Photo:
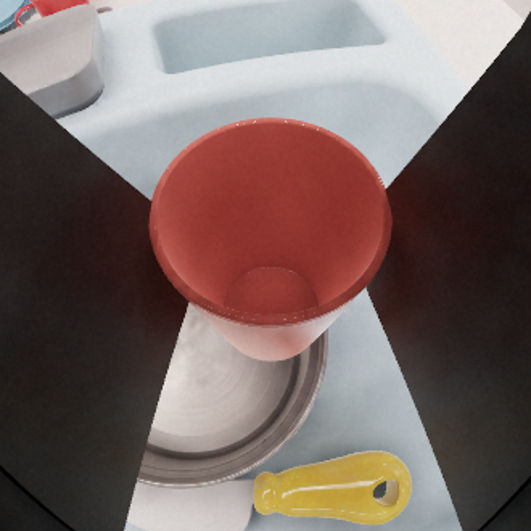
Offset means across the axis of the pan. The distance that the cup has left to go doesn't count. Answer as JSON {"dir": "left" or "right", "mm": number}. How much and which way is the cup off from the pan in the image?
{"dir": "right", "mm": 31.5}

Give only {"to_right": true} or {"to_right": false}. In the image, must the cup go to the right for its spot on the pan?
{"to_right": false}

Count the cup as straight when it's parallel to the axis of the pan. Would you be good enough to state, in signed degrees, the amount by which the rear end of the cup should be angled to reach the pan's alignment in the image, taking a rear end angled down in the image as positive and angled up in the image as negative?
+3.3°

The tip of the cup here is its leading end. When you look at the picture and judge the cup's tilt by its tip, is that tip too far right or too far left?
The tip is too far right.

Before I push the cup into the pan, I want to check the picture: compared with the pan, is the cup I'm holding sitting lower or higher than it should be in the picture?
higher

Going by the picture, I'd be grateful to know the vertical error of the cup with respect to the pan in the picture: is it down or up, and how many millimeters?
Up, 6.1 mm

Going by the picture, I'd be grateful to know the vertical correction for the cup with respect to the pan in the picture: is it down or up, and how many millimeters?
Down, 6.1 mm
